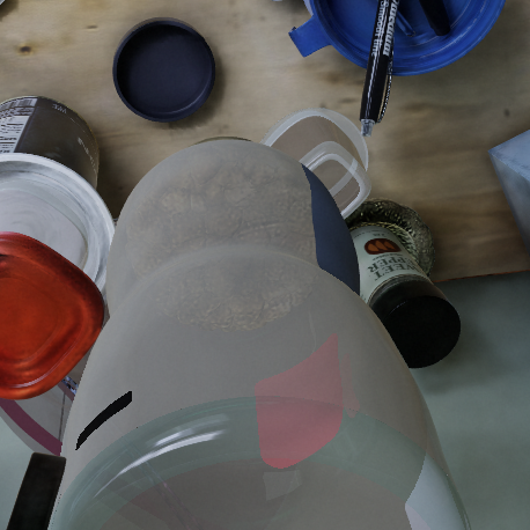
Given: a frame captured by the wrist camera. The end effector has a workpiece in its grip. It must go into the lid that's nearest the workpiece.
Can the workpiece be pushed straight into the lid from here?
Not yet. Swing the workpiece's tail end 5° right, pivoting on its leading end. Move the workpiece 14.9 mm left and 11.4 mm up in the image. Then guide it straight in.
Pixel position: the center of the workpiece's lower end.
(224, 203)
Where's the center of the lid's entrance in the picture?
(164, 72)
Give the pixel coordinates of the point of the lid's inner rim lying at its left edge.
(116, 73)
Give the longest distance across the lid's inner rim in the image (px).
96 px
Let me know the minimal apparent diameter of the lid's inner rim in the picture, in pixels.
93 px
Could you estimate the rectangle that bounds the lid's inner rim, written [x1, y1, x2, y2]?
[116, 24, 211, 118]
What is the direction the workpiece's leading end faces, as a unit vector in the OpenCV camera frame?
[-0.01, -0.38, 0.93]
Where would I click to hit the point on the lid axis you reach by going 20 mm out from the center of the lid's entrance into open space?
(166, 79)
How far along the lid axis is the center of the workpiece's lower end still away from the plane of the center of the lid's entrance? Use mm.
Hard to tell from nearly end-on: about 187 to 238 mm. A side view would settle it.
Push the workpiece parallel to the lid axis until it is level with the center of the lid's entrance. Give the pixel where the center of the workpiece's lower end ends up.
(188, 90)
